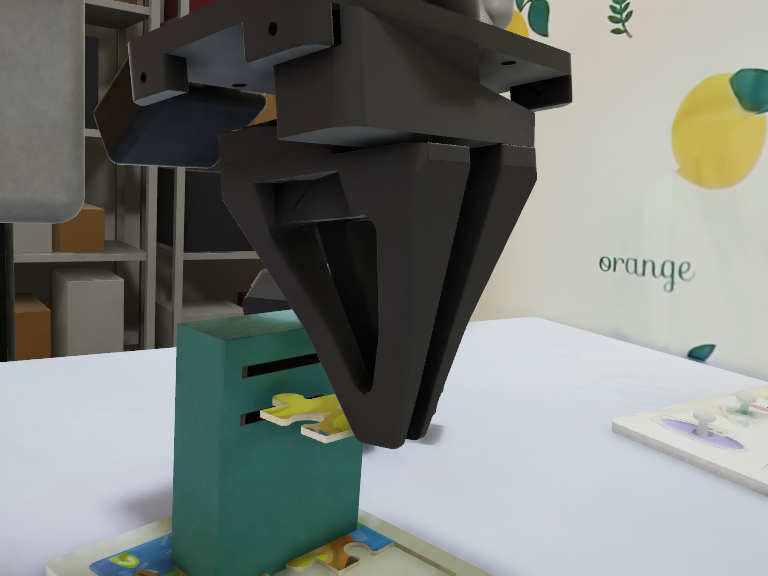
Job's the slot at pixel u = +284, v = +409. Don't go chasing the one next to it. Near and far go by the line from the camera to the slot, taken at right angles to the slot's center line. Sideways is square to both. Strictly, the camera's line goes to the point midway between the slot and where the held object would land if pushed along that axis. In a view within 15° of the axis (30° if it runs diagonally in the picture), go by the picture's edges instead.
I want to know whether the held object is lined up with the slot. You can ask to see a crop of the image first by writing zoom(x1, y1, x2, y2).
zoom(190, 280, 400, 490)
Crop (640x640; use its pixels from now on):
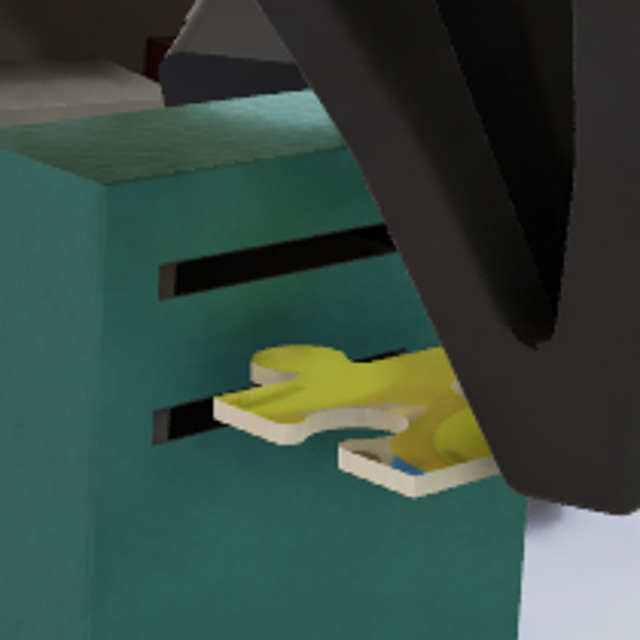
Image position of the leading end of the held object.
(270, 357)
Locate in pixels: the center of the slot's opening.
(286, 394)
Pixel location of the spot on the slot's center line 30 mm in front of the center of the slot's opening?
(484, 479)
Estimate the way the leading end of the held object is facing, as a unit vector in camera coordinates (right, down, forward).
[-0.71, -0.11, 0.69]
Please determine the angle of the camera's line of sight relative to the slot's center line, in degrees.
44
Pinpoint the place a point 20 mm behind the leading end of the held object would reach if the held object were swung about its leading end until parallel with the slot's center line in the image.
(402, 412)
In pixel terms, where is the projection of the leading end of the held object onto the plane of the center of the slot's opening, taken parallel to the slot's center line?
(247, 347)
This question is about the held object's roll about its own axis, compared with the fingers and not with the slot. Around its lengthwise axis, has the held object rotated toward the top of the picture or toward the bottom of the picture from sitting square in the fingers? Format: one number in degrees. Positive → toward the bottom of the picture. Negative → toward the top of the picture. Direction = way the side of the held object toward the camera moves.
-1
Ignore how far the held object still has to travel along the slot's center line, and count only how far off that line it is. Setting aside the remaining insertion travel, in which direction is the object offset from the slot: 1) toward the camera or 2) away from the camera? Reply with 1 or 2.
1
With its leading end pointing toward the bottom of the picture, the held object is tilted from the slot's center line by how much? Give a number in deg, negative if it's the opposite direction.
2
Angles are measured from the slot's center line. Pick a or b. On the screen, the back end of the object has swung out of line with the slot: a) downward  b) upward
b
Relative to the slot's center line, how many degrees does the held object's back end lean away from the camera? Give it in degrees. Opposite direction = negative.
-4
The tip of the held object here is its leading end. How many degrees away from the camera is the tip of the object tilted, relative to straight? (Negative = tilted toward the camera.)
4°
